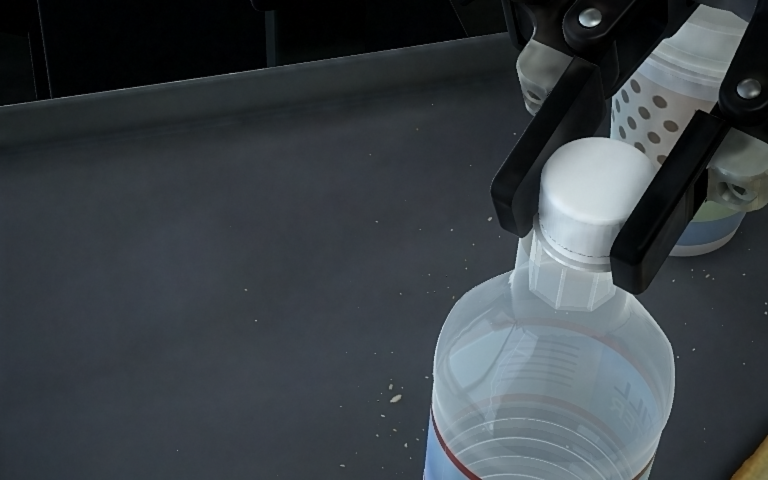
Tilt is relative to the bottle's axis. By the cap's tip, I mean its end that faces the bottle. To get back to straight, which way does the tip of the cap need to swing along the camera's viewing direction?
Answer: Toward the camera
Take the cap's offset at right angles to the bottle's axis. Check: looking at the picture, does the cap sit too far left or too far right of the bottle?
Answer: Too far right
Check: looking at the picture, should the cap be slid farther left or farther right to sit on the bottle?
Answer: Farther left
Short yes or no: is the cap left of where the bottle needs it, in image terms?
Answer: No
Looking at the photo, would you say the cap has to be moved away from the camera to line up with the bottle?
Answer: Yes
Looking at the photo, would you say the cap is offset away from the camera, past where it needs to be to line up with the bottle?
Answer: No
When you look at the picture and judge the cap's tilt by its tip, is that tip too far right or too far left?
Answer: The tip is too far right.
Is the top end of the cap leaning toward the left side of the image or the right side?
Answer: Left side
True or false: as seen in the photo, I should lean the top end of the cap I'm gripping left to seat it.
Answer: False
